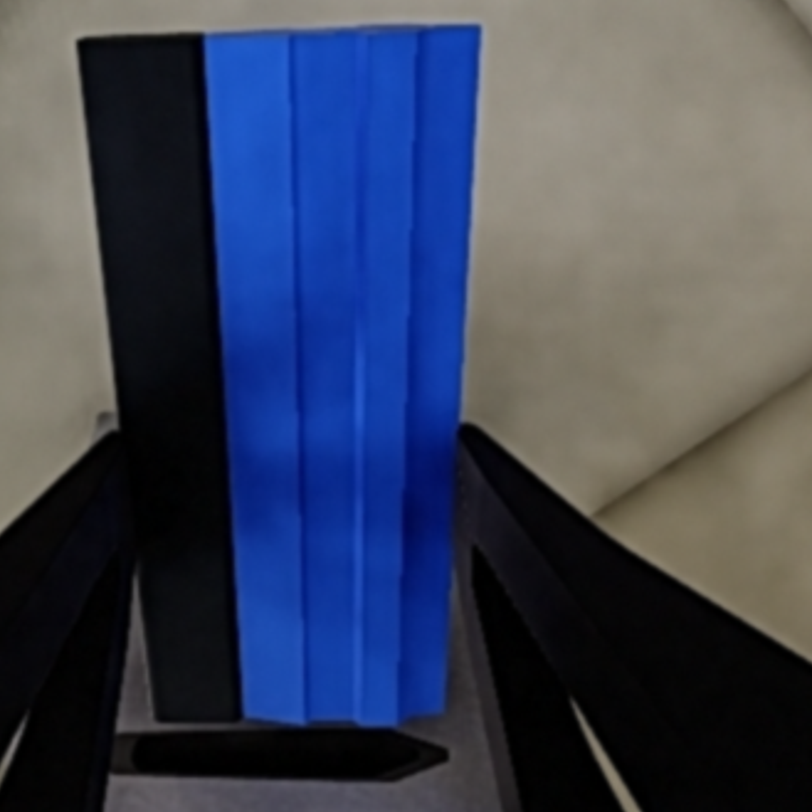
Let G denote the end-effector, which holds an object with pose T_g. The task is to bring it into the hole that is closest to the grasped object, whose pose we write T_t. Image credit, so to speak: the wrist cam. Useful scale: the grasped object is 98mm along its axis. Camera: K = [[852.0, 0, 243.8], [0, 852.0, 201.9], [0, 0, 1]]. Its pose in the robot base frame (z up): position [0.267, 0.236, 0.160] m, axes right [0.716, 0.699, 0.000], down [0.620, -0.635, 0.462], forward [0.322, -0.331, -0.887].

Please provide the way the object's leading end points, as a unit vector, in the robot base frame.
[0.72, -0.68, 0.12]

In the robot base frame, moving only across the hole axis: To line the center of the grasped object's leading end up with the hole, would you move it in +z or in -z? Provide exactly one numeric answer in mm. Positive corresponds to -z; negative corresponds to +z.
0

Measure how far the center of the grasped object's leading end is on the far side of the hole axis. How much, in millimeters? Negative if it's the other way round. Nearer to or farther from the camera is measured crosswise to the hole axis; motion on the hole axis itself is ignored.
0

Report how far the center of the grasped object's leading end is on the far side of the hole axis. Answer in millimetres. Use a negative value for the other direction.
0

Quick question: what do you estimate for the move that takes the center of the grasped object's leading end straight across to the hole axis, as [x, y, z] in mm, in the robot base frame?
[-2.3, -2.4, -0.1]

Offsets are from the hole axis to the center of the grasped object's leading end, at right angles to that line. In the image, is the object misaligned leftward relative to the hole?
No

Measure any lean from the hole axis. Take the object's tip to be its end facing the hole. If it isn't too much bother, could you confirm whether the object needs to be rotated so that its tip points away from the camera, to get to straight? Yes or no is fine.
Yes

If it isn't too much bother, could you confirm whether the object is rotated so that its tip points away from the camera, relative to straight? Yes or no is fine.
No
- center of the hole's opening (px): (274, 753)
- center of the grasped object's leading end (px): (295, 709)
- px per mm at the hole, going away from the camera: 6.8
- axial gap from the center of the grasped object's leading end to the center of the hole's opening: 11 mm
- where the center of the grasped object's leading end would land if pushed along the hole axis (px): (296, 754)
